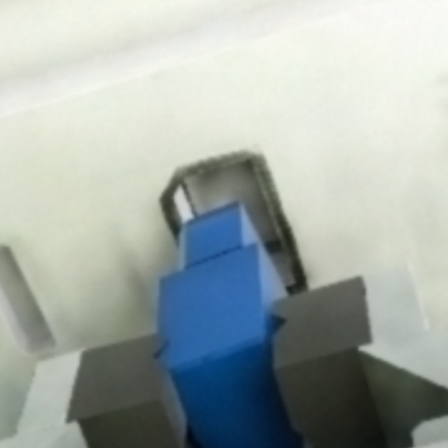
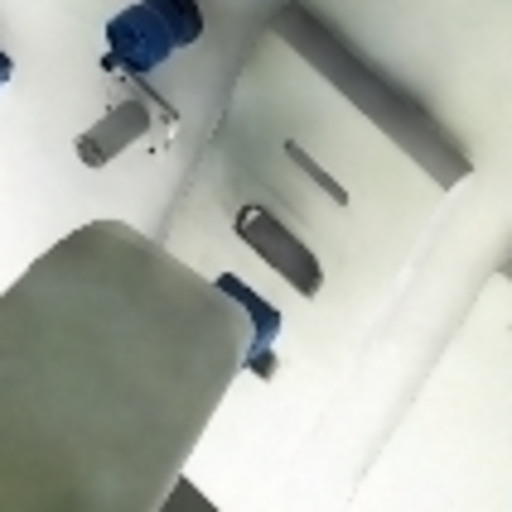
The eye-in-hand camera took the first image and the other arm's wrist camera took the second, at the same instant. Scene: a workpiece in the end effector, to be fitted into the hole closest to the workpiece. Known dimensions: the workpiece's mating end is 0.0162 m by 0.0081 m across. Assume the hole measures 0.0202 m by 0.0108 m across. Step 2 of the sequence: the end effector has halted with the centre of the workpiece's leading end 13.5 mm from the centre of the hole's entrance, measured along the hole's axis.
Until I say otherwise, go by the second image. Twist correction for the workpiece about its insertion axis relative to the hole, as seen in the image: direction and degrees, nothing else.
clockwise 6°
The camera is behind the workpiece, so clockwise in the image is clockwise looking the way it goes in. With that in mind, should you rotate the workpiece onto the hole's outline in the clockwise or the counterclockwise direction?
Rotate it in the clockwise direction.
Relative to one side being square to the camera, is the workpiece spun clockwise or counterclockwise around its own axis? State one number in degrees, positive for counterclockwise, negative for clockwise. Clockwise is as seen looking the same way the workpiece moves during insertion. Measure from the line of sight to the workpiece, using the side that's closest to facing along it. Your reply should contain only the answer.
18
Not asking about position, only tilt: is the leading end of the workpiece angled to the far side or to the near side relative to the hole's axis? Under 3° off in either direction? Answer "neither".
neither
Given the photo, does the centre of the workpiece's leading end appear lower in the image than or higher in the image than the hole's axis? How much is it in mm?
4.8 mm lower
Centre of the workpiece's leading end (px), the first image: x=235, y=267
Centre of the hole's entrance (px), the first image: x=233, y=236
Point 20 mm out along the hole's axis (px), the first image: x=240, y=335
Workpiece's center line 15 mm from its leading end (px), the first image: x=239, y=347
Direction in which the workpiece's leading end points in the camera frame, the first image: [-0.05, -0.53, 0.85]
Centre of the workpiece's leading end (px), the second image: x=251, y=303
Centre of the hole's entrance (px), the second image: x=280, y=249
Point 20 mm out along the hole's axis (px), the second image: x=215, y=302
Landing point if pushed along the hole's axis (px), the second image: x=294, y=267
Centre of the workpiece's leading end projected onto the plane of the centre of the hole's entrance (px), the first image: x=230, y=203
